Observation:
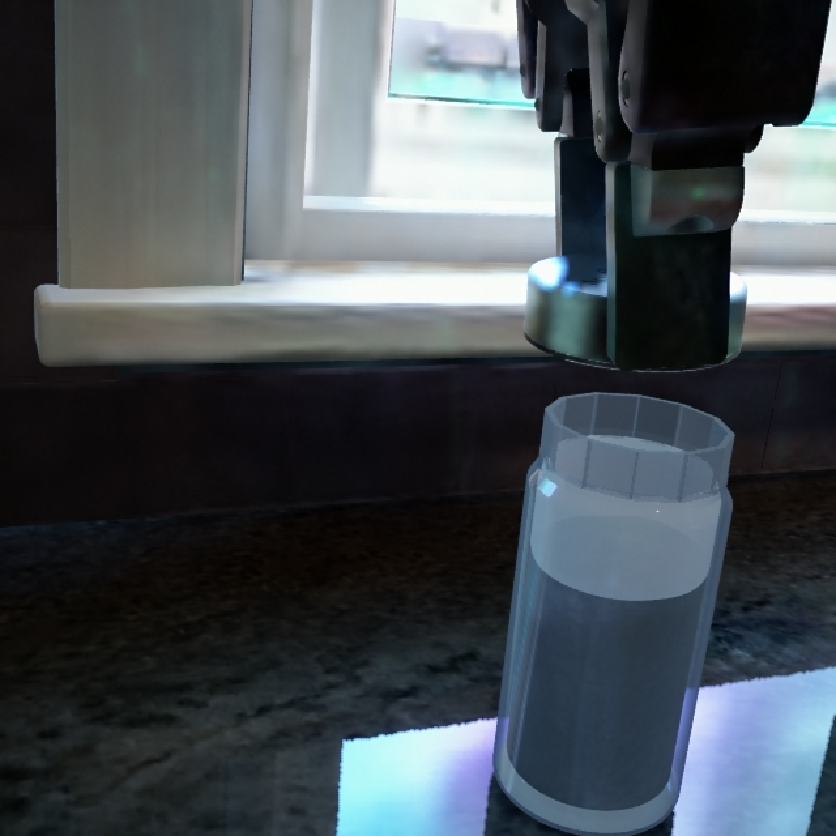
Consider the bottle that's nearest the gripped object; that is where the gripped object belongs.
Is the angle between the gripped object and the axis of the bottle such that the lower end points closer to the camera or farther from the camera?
Farther

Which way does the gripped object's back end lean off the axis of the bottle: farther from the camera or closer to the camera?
Closer

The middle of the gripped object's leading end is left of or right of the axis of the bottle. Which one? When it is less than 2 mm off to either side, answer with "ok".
Left

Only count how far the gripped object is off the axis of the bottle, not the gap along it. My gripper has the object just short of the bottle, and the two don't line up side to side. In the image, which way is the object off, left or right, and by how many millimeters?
Left, 4.2 mm

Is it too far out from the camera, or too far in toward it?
Too far out from the camera, 7.3 mm.

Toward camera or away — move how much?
7.3 mm toward the camera.

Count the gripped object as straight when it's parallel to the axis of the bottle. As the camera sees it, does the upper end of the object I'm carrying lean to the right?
No
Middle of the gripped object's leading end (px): (630, 339)
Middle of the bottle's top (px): (638, 421)
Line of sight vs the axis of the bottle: 72.6°

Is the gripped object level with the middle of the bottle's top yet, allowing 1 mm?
No
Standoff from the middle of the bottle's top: 15.1 mm
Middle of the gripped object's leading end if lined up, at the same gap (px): (649, 350)
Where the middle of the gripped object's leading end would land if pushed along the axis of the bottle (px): (620, 408)
